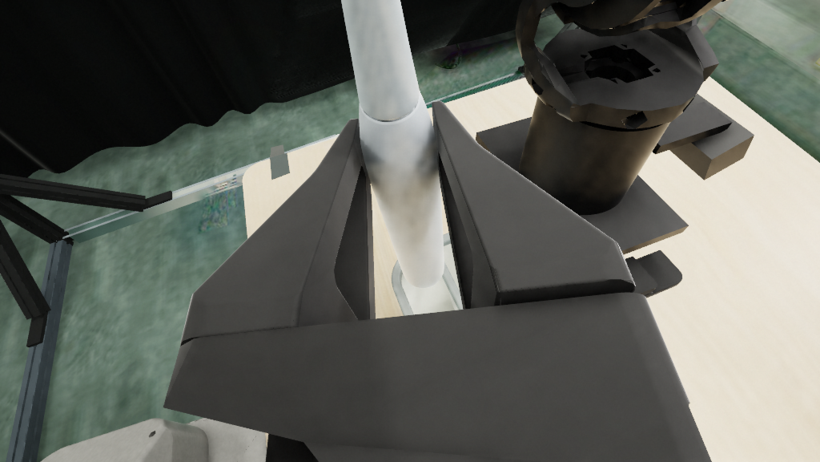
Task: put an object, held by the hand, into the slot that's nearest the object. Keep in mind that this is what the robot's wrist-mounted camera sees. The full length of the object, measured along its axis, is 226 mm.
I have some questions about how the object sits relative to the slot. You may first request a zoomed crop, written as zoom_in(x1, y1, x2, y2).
zoom_in(290, 170, 550, 430)
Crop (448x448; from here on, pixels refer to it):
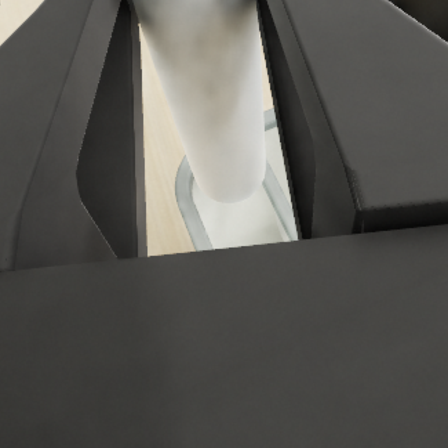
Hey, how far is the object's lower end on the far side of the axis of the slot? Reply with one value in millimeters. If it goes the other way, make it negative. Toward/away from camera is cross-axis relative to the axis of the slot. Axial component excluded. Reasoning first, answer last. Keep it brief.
Bottom at [229, 170], slot at [238, 214]
Gap along the axis ≈ 35.6 mm
Pushed straight in, it lands at [238, 212]
Its miss has a component of 1.2 px away from the camera
Scale that way ≈ 2.39 px/mm
Offset = 1.2 / 2.39 = 0.5 mm
=> 0.5
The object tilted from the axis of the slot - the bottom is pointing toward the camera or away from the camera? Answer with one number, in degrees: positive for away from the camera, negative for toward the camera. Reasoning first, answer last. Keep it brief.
Bottom at [229, 170]
50 mm back along its center line: [219, 116]
If it were straight, that would be at [212, 88]
The difference has a component of 27.4 px toward the camera
At about 2.98 px/mm, that's 27.4 / 2.98 = 9.2 mm
Its back end leans asin(9.2 / 50) = 11° that way, so its bottom points away from the camera
=> 11
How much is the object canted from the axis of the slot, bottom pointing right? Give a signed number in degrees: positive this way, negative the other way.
0
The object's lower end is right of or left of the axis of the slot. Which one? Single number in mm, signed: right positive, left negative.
0.1
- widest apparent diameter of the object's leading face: 70 px
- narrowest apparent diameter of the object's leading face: 67 px
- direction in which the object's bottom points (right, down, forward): [0.09, 0.38, 0.92]
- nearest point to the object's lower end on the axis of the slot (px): [229, 171]
